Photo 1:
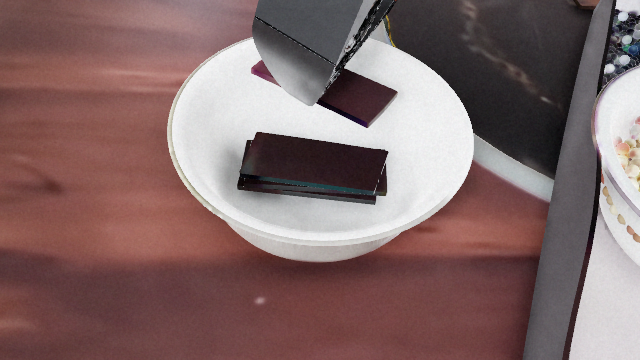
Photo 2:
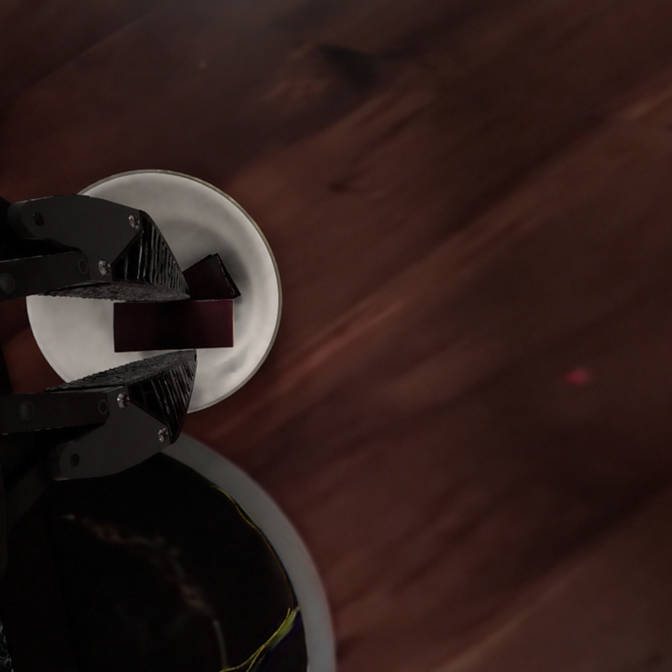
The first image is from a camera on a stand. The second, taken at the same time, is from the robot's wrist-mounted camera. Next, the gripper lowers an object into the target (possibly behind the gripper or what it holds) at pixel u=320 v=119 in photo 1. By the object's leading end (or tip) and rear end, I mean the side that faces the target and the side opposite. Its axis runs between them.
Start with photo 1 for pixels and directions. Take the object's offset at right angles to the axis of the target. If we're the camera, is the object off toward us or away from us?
away from us
